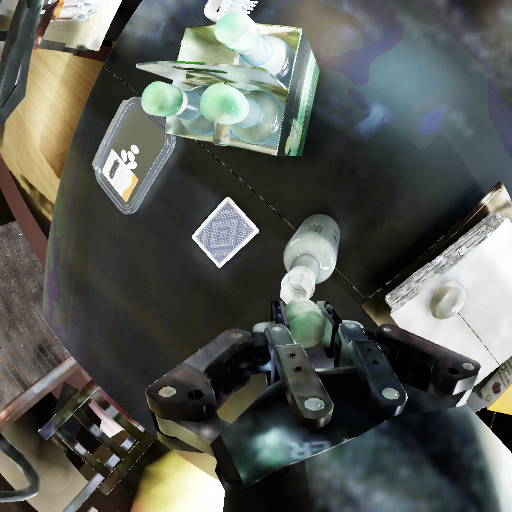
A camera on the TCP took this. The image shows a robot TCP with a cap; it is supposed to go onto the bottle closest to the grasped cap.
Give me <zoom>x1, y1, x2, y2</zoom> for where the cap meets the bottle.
<zoom>260, 260, 360, 360</zoom>
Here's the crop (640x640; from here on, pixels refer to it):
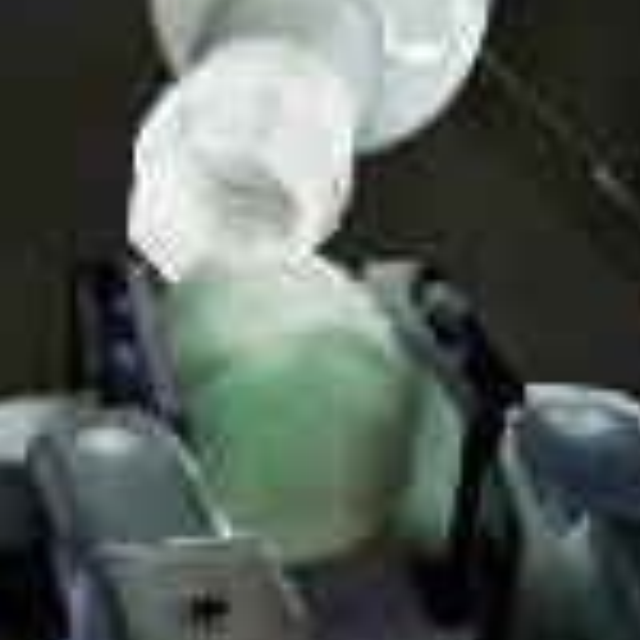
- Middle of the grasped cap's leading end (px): [256, 359]
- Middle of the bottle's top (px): [220, 221]
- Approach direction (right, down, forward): [0.33, -0.34, 0.88]
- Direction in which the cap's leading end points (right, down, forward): [-0.02, -0.22, 0.98]
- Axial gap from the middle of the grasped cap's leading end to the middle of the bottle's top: 12 mm
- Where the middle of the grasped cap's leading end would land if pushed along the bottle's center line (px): [278, 296]
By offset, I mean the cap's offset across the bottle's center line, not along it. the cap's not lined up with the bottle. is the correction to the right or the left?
to the left
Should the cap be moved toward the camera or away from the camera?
toward the camera
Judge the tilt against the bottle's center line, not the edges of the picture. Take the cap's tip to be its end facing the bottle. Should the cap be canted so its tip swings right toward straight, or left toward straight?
Right
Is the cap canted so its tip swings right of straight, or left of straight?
Left
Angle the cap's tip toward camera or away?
toward
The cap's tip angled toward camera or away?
away
